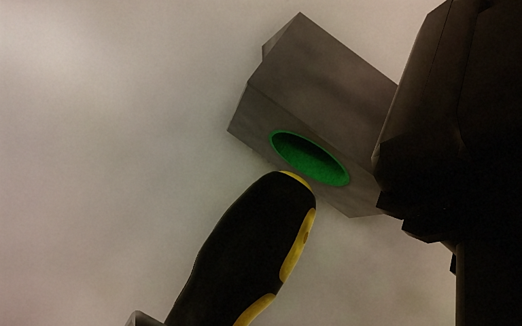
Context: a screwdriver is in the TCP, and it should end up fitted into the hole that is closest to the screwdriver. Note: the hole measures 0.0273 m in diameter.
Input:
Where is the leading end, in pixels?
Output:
(298, 178)
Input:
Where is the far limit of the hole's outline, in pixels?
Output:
(300, 170)
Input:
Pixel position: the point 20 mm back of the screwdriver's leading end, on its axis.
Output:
(263, 231)
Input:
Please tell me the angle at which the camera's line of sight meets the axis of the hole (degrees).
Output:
69
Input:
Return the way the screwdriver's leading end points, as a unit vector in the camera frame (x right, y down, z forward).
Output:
[0.55, -0.79, 0.27]
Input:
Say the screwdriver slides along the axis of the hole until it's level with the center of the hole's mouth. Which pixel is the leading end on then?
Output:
(311, 158)
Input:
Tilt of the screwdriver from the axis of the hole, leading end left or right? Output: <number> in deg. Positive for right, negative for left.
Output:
0
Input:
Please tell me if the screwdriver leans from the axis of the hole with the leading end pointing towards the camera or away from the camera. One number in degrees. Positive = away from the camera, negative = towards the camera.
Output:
-1
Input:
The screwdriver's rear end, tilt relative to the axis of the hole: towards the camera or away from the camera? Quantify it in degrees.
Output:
1 degree away
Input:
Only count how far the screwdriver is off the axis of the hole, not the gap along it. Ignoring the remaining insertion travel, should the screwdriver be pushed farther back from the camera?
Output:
Yes.
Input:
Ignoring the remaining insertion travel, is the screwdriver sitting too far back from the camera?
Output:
No.
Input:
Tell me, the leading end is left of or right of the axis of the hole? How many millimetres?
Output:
0.9 mm right
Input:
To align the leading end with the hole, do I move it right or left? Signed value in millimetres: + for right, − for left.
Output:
-0.9
